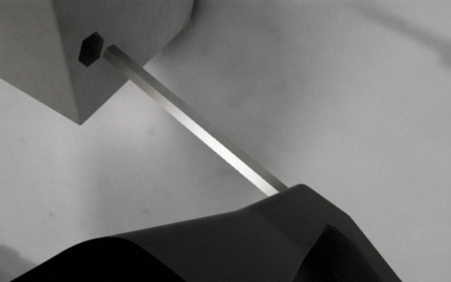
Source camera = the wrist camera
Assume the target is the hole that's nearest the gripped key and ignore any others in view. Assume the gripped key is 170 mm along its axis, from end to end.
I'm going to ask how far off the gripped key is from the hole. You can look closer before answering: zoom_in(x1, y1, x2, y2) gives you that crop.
zoom_in(50, 0, 220, 170)
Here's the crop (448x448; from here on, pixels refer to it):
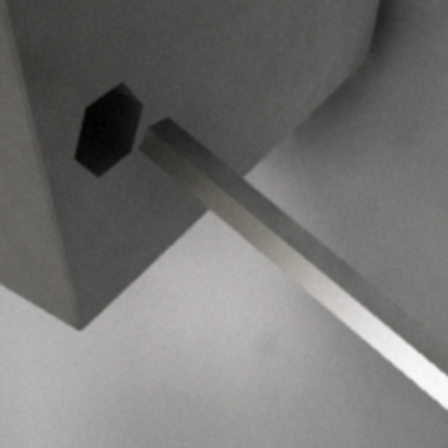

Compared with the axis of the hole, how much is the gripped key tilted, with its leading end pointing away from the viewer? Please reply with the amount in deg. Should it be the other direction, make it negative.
10

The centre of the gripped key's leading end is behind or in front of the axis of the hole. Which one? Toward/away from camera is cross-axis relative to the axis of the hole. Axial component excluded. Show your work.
Leading end at (160, 139), hole at (110, 131)
Gap along the axis ≈ 6.0 mm
Pushed straight in, it lands at (109, 109)
Its miss has a component of 10.6 px toward the viewer
Scale that way ≈ 5.59 px/mm
Offset = 10.6 / 5.59 = 1.9 mm
Answer: In front

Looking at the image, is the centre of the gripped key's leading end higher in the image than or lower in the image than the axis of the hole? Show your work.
Leading end at (160, 139), hole at (110, 131)
Gap along the axis ≈ 6.0 mm
Pushed straight in, it lands at (109, 109)
Its miss has a component of 18.5 px toward the top of the picture
Scale that way ≈ 9.71 px/mm
Offset = 18.5 / 9.71 = 1.9 mm
Answer: Higher

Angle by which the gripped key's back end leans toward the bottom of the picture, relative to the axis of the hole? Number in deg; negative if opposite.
9

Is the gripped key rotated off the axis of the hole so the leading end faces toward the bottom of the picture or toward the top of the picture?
Up
